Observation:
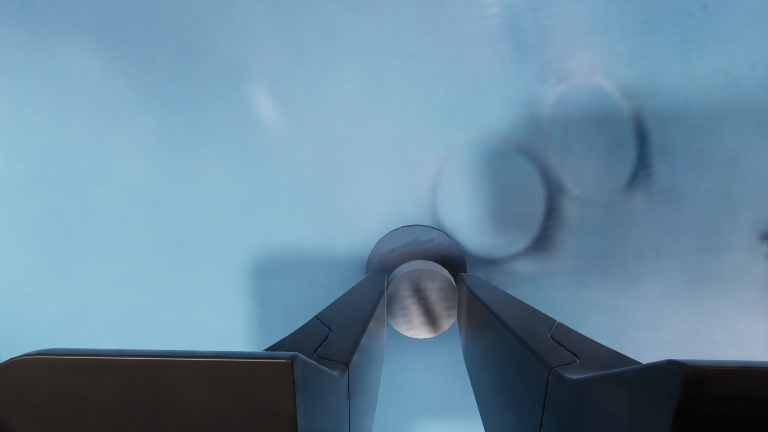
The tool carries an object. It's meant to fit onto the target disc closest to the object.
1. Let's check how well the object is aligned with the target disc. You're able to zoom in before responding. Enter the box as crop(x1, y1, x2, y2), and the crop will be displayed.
crop(350, 170, 530, 350)
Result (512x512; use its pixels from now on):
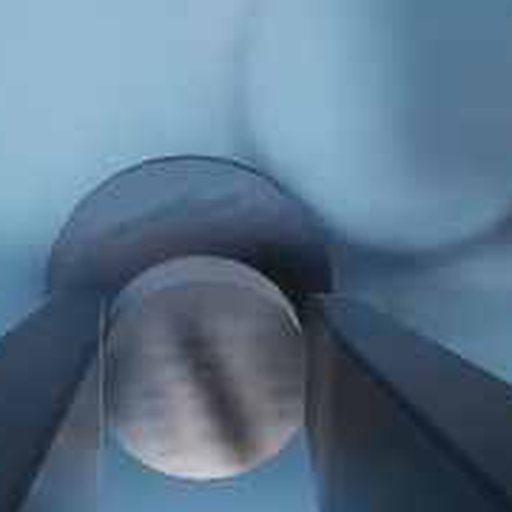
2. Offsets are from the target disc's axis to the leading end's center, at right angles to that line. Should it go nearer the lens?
Yes
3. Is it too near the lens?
No
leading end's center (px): [199, 353]
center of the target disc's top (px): [188, 297]
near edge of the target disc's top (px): [168, 160]
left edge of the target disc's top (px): [45, 316]
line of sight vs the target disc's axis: 24 degrees
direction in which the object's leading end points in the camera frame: [0.01, -0.26, 0.97]
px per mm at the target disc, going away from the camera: 8.9
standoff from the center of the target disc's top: 9.3 mm
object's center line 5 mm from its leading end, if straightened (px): [203, 378]
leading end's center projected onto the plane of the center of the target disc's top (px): [193, 312]
